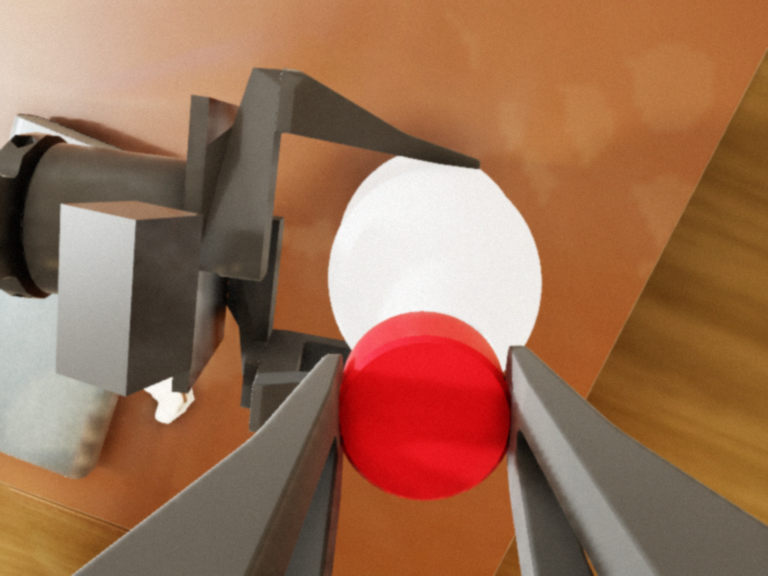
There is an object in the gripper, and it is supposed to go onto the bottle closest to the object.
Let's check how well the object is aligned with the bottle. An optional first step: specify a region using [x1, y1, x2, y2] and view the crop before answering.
[280, 260, 560, 540]
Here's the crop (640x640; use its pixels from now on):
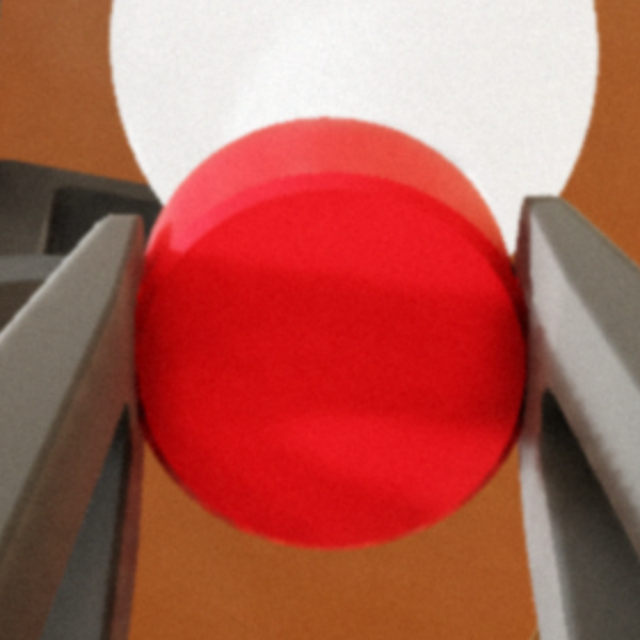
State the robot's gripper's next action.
Move the object 5 mm to the right and 2 mm further from the camera. Then slide it straight on.
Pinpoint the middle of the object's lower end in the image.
(325, 293)
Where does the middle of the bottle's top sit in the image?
(381, 244)
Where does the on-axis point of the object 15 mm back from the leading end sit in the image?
(331, 370)
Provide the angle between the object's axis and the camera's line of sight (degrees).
22.4°
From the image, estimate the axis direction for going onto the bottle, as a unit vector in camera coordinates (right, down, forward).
[0.04, -0.22, 0.98]
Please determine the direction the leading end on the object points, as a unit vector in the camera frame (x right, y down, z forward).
[0.03, -0.23, 0.97]
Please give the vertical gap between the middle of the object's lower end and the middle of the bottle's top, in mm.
16 mm
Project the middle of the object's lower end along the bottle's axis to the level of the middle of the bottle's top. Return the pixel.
(322, 230)
